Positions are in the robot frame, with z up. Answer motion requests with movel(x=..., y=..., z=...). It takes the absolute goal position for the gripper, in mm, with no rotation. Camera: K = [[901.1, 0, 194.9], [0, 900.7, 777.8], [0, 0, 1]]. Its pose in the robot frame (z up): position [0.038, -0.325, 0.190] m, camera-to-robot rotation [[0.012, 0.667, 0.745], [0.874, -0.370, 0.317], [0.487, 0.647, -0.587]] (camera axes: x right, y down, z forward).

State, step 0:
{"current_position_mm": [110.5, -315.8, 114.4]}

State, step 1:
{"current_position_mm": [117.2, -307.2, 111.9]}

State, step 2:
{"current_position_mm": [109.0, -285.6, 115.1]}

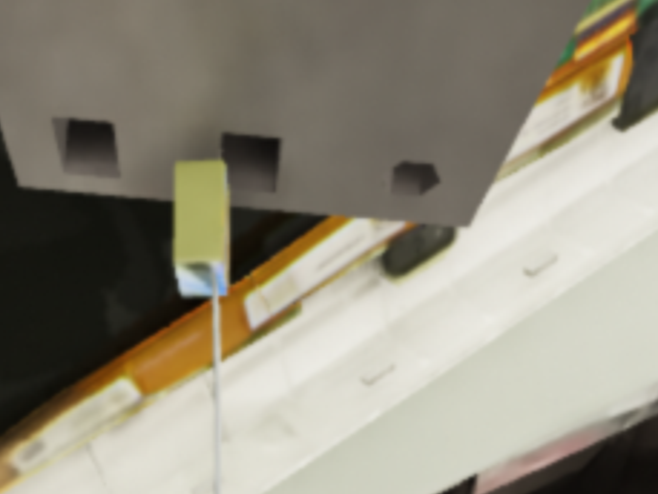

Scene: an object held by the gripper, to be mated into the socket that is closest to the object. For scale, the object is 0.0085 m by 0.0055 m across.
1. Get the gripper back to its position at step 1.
movel(x=117.2, y=-307.2, z=111.9)
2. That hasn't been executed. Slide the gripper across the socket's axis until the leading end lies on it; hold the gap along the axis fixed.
movel(x=109.5, y=-281.2, z=117.8)
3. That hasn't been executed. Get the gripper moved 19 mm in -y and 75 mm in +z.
movel(x=109.0, y=-304.6, z=190.1)
